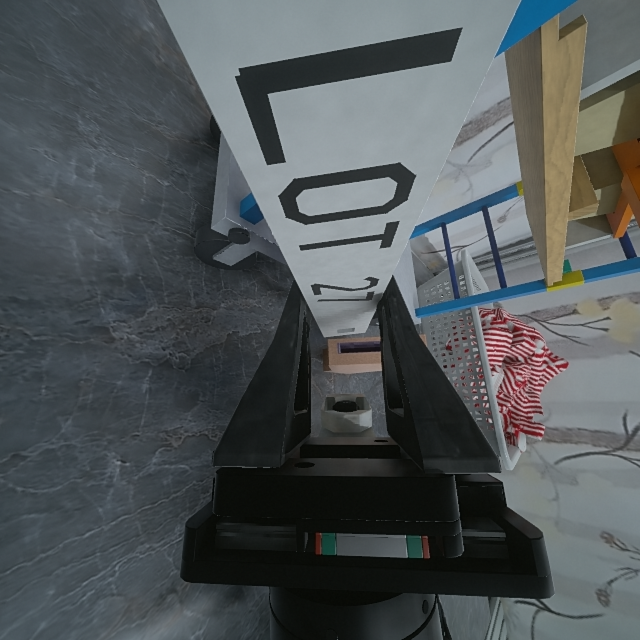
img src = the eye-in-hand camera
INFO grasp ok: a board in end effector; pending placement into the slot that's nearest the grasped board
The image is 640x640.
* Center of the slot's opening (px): (361, 347)
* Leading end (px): (344, 332)
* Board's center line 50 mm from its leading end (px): (344, 319)
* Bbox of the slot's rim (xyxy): [339, 341, 385, 353]
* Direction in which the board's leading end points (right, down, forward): [0.09, 0.21, 0.97]

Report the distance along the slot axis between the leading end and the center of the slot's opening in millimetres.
Can't tell exactly from nearly end-on: roughly 0 to 18 mm. A look from the side would settle it.
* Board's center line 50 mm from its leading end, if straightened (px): (342, 313)
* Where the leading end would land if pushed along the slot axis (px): (344, 335)
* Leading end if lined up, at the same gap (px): (362, 344)

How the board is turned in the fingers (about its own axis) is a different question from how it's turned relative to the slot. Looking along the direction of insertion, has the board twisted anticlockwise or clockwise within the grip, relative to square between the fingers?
anticlockwise

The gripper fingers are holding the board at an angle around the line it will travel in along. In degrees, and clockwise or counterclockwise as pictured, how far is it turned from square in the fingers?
4.8 degrees, counterclockwise

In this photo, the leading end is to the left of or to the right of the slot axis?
Left

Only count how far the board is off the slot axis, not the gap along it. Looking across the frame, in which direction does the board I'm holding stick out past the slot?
To the left.

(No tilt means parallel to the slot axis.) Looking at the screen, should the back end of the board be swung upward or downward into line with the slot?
upward

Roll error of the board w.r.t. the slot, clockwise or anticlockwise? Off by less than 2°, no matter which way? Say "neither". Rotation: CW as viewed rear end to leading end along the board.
Anticlockwise

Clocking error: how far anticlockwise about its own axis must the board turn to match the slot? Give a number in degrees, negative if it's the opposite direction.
-3.8

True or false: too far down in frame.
False

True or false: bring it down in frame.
True

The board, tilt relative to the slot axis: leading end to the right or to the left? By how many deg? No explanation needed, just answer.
Left, 1.1°

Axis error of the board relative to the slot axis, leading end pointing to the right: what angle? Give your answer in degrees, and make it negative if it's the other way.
-1.1
